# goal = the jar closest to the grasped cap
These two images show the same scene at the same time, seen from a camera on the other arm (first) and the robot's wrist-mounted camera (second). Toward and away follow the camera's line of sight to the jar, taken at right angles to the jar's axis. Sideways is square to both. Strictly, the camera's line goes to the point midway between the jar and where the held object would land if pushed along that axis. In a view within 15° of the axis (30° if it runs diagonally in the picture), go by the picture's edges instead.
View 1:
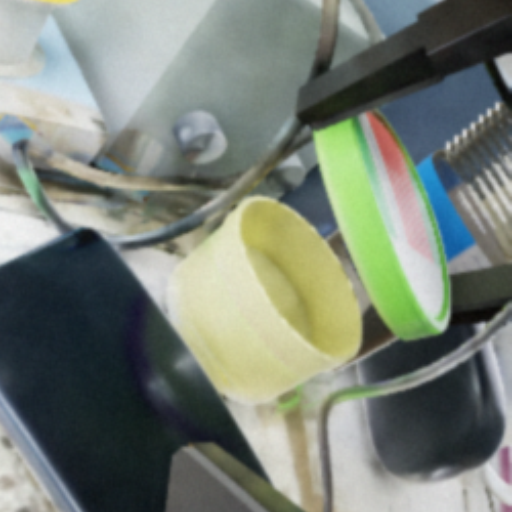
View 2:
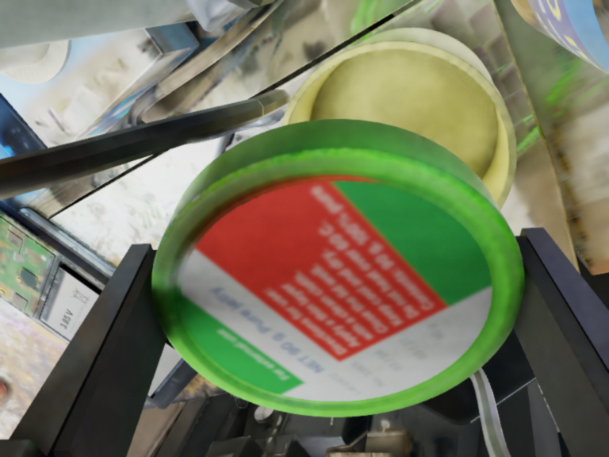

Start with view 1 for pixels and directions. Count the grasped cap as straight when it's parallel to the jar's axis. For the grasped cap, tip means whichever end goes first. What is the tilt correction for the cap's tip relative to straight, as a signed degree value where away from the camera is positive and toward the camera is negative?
+1.7°
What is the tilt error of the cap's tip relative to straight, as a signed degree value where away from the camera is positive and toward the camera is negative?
-1.7°
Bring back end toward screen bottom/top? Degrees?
Toward screen top, 15.8°
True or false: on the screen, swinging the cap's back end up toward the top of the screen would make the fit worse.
False
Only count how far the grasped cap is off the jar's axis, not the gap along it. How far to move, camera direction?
12 mm away from the camera.
